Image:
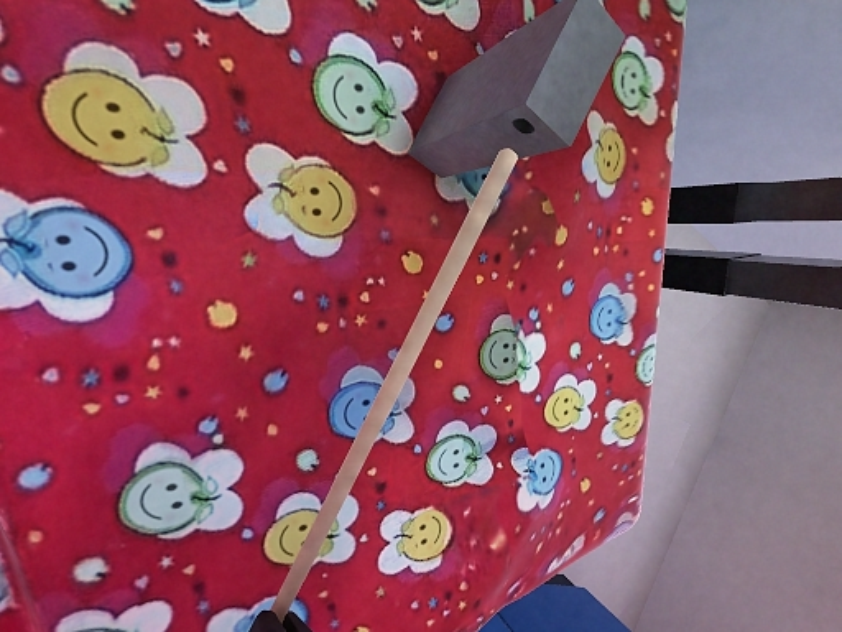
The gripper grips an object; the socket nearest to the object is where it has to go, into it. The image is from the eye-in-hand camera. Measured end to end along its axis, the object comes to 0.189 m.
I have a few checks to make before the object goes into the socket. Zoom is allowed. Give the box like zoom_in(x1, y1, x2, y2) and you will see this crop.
zoom_in(430, 90, 610, 270)
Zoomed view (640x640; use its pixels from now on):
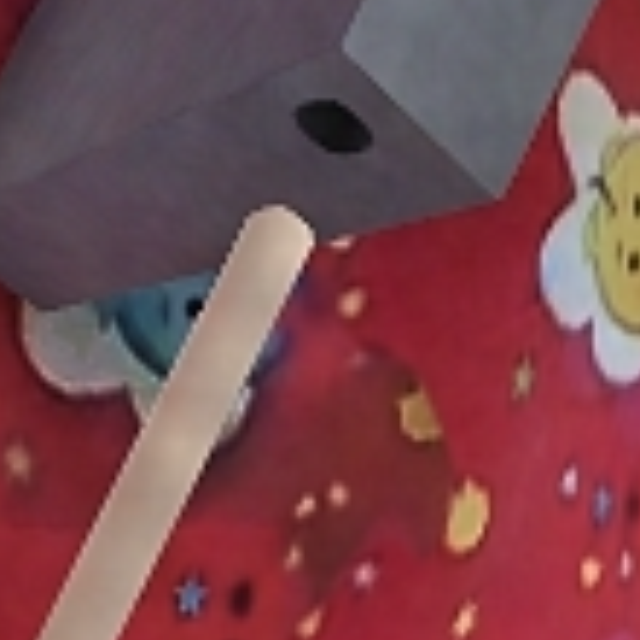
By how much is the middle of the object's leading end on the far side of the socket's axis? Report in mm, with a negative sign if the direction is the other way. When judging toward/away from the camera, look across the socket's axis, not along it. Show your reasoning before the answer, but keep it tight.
Leading end at (284, 223), socket at (333, 127)
Gap along the axis ≈ 9.4 mm
Pushed straight in, it lands at (340, 110)
Its miss has a component of 19.1 px towards the camera
Scale that way ≈ 7.55 px/mm
Offset = 19.1 / 7.55 = 2.5 mm
Final answer: -2.5
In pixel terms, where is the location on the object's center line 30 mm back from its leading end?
(101, 589)
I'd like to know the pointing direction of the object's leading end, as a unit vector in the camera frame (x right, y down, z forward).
[0.45, -0.89, 0.03]
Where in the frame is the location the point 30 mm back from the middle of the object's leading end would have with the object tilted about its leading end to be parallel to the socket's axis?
(102, 589)
